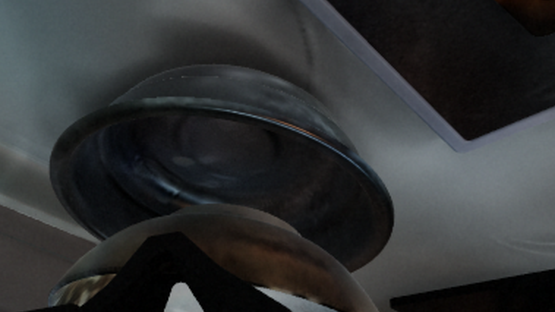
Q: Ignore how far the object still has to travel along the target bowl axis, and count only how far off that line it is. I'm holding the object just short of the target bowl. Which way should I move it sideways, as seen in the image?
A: Left.

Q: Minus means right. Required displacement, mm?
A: 13 mm

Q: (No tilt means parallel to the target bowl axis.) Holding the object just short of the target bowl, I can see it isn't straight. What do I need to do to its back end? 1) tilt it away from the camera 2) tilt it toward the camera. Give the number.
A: 1

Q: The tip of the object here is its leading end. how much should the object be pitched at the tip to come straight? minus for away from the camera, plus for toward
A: +3°

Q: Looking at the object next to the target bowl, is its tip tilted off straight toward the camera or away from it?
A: Its tip is tilted off away from the camera.

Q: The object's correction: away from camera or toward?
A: Away from the camera.

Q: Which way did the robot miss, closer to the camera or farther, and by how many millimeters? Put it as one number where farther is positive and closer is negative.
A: -17 mm

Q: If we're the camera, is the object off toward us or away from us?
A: toward us
